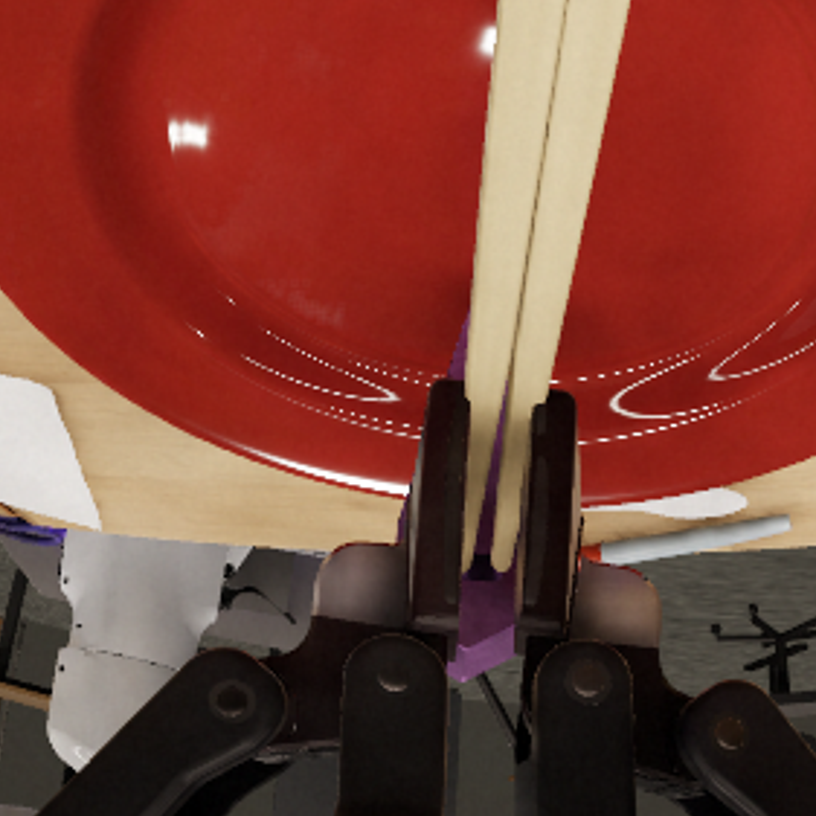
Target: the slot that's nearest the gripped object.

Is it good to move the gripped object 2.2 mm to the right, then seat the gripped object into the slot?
Not yet. That move goes the wrong way. Swing the gripped object's tail end 10 deg toward the viewer, pivoting on its leading end. Turn it 6 deg clockwise, as seen from its tail end. Shift the gripped object 2.2 mm to the left. Then guide it straight in.

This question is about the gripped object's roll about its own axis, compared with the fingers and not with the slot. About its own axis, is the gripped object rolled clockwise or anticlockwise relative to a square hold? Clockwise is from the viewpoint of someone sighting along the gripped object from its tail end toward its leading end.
anticlockwise

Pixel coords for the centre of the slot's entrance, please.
(469, 566)

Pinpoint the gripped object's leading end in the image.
(480, 563)

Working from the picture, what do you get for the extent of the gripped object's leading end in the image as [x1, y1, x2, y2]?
[450, 553, 510, 573]

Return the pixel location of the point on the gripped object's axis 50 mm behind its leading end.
(504, 399)

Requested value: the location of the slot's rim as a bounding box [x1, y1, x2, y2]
[435, 551, 502, 581]

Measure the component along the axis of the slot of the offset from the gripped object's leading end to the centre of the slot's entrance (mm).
4.2 mm

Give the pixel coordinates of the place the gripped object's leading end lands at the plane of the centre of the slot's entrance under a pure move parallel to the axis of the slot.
(479, 569)
